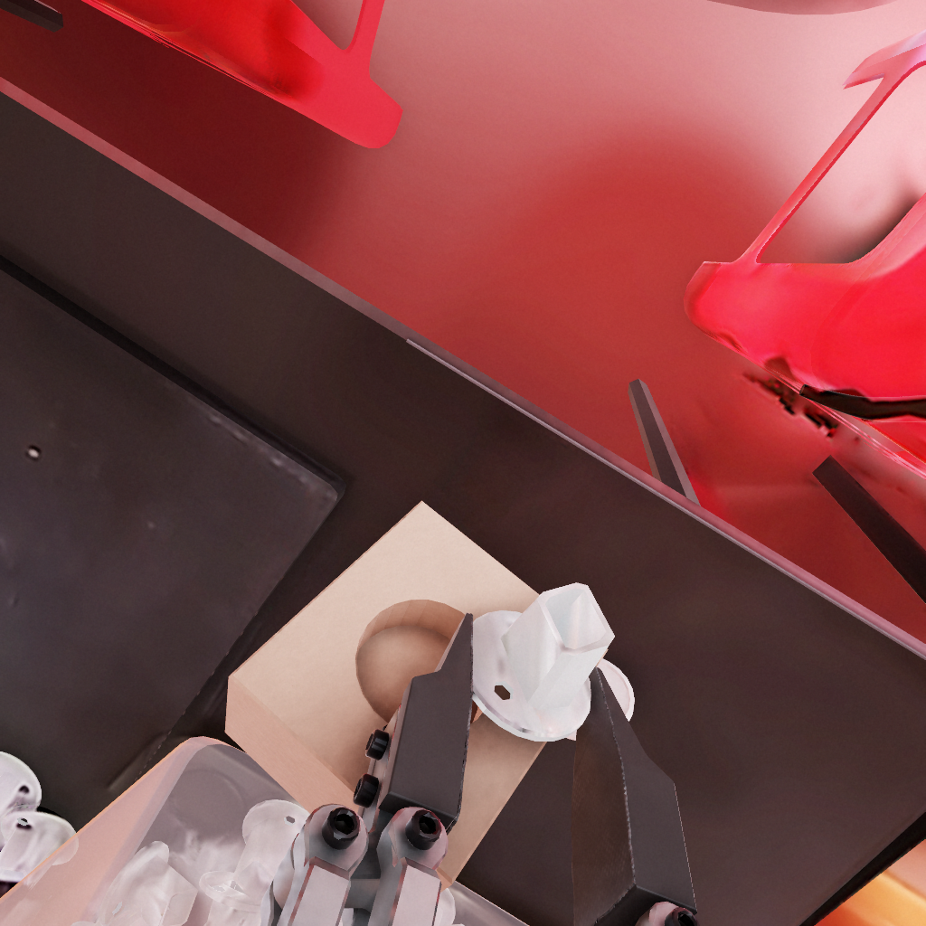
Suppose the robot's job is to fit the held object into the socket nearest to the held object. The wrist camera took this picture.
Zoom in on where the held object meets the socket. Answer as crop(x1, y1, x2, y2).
crop(320, 466, 780, 926)
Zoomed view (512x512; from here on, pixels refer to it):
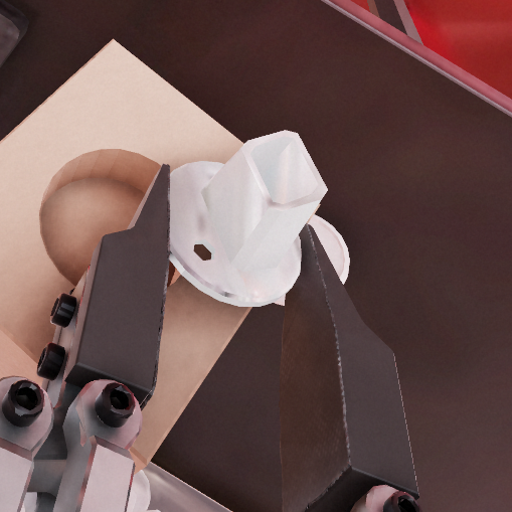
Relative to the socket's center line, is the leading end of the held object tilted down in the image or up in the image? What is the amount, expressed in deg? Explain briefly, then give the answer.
Leading end at (226,232)
20 mm back along its center line: (271,176)
If it were straight, that would be at (259,192)
The difference has a component of 19.4 px up in the image
At about 4.77 px/mm, that's 19.4 / 4.77 = 4.1 mm
Its rear end leans asin(4.1 / 20) = 12° that way, so its leading end points down in the image
Final answer: down, 12°
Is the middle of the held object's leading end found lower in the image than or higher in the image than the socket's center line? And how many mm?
lower, 3.5 mm
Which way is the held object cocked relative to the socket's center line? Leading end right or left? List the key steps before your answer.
Leading end at (226,232)
20 mm back along its center line: (271,176)
If it were straight, that would be at (259,192)
The difference has a component of 14.3 px right
At about 4.87 px/mm, that's 14.3 / 4.87 = 2.9 mm
Its rear end leans asin(2.9 / 20) = 8° that way, so its leading end points left
Final answer: left
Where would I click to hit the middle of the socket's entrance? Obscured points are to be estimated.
(119,220)
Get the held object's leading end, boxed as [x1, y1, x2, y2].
[152, 166, 297, 307]
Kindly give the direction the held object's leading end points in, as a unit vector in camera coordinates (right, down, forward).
[-0.40, 0.72, 0.57]
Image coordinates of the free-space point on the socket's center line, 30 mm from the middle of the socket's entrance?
(155,156)
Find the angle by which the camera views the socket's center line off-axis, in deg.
27°
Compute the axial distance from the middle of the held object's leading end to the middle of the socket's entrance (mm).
7.8 mm
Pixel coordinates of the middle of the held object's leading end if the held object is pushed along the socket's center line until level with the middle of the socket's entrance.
(214,246)
